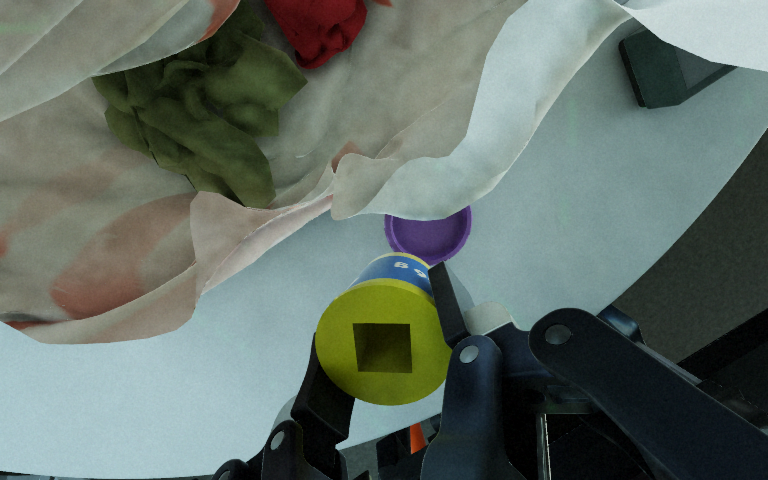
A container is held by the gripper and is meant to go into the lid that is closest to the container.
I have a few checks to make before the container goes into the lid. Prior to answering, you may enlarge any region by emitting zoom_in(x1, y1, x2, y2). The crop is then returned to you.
zoom_in(250, 180, 530, 460)
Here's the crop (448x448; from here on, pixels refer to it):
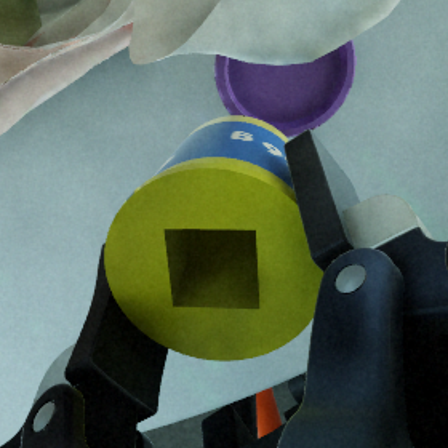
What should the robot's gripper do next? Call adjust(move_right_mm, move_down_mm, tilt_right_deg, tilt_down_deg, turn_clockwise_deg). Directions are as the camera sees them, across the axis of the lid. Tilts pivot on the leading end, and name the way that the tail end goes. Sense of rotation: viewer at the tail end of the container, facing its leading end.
adjust(21.5, -25.2, 12, -5, 0)
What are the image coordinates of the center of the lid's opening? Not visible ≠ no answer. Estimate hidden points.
[286, 68]
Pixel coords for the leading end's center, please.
[237, 173]
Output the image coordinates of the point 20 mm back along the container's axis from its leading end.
[231, 209]
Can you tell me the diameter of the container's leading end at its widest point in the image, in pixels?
126
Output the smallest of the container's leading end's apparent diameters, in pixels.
114
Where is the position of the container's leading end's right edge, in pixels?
[302, 178]
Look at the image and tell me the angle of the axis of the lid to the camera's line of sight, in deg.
17
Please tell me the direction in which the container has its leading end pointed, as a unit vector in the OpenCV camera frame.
[0.13, -0.32, 0.94]
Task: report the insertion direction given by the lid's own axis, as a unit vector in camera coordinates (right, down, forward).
[-0.09, -0.24, 0.97]
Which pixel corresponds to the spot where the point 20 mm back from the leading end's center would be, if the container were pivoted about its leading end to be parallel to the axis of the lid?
[247, 203]
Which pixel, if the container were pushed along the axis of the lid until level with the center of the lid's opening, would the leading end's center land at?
[225, 138]
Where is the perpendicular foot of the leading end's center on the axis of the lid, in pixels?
[312, 89]
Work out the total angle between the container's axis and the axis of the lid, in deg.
13
